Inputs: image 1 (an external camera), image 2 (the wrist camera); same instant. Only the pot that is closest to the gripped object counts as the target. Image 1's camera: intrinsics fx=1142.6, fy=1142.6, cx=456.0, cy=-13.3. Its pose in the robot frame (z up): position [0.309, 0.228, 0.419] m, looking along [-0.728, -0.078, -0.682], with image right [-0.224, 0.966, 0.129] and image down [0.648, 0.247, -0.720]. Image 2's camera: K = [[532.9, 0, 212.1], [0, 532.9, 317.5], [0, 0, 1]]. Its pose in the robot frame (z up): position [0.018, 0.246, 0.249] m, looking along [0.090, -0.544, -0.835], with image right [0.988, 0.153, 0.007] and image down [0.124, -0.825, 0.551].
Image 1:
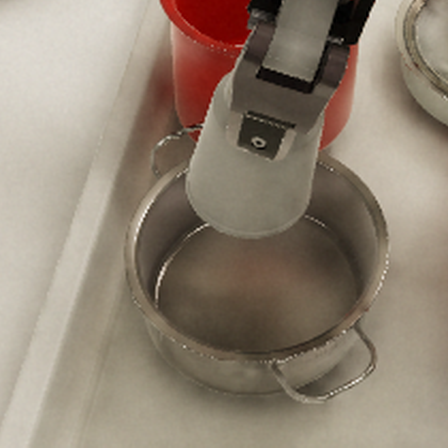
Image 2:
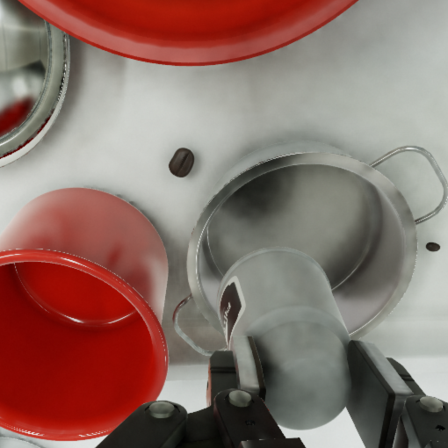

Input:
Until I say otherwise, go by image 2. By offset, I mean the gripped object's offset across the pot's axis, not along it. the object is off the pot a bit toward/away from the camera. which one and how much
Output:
away, 2.8 mm
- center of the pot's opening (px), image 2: [300, 266]
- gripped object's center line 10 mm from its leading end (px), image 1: [252, 169]
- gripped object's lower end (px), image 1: [248, 184]
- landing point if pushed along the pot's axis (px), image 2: [269, 280]
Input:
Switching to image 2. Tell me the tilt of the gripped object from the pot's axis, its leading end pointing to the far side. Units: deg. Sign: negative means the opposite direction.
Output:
8
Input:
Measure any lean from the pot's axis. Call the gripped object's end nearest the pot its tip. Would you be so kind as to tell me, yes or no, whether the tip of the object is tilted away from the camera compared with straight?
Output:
Yes
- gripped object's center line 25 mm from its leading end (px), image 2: [282, 327]
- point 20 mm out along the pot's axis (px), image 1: [259, 210]
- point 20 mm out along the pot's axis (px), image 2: [308, 290]
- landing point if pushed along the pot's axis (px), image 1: [248, 210]
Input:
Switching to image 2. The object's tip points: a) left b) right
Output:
a
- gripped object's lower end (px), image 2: [273, 301]
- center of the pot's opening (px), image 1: [259, 241]
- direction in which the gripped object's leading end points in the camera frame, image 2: [-0.03, -0.42, 0.91]
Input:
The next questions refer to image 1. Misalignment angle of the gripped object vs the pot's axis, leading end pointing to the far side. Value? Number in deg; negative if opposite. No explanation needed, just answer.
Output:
3
